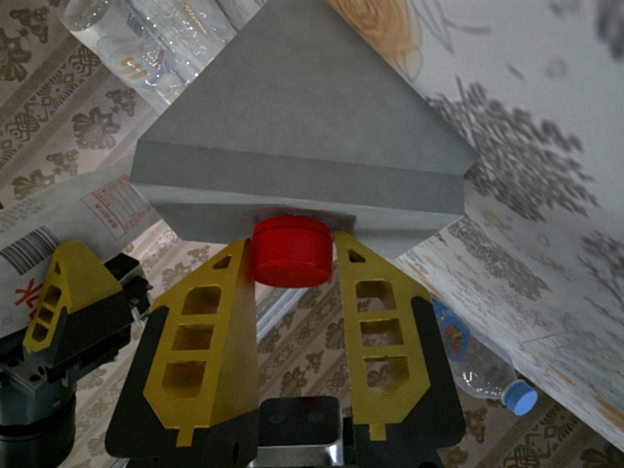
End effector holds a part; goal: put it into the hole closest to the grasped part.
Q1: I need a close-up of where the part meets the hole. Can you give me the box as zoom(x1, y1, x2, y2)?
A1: zoom(230, 140, 430, 340)
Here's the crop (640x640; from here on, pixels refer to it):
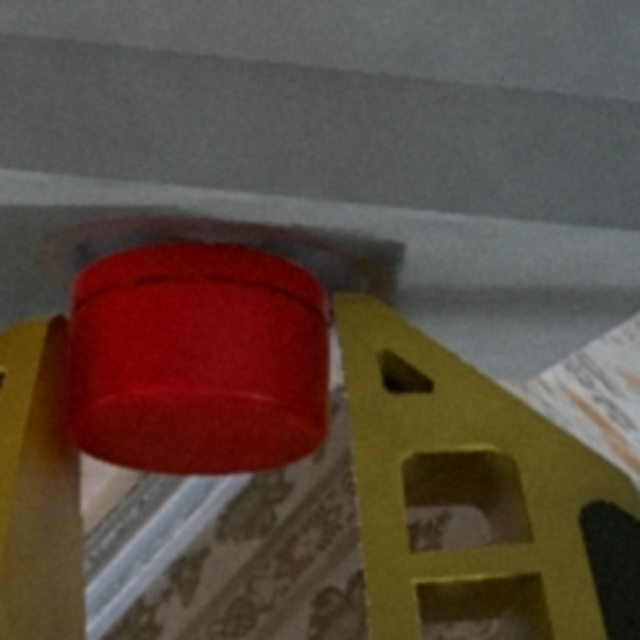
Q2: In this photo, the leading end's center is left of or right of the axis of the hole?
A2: Left
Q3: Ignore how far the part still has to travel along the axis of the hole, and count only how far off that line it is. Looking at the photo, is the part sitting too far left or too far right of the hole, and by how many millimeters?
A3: Too far left, 1.5 mm
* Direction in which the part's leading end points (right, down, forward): [0.00, -0.91, 0.42]
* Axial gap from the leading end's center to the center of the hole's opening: 2.8 mm
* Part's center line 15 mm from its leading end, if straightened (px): [188, 430]
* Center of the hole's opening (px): [214, 278]
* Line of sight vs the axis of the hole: 74°
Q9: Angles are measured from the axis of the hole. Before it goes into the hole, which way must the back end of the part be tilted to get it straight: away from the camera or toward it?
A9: The back end must be tilted 10° away from the camera.
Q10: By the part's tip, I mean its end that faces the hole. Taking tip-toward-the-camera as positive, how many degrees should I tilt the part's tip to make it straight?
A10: 10 degrees
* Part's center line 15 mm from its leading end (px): [195, 425]
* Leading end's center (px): [198, 301]
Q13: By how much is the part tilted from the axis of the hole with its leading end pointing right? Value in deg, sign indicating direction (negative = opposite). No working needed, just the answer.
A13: -3
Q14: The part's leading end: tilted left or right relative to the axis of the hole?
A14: Left
